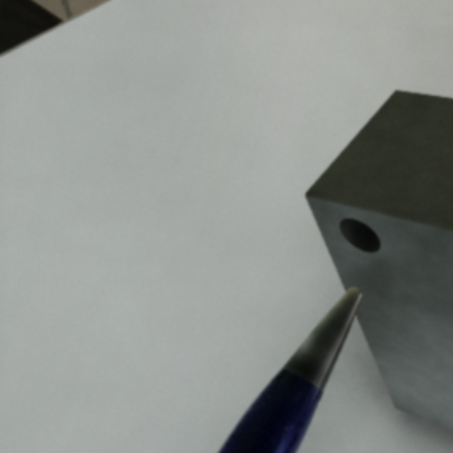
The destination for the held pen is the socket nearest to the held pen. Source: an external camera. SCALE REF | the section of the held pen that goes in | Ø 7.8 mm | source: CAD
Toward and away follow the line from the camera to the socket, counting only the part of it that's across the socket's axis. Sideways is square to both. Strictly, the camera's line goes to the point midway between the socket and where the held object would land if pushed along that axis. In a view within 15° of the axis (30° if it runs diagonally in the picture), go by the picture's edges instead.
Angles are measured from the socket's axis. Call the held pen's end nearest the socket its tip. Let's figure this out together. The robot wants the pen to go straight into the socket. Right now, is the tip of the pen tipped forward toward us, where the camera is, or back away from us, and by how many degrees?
Forward toward us, 13 degrees.
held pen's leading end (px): (357, 289)
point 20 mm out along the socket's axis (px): (302, 312)

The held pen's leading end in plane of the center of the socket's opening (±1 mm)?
no
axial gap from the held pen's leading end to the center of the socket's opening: 10 mm
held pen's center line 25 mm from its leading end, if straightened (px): (278, 402)
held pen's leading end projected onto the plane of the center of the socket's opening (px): (385, 250)
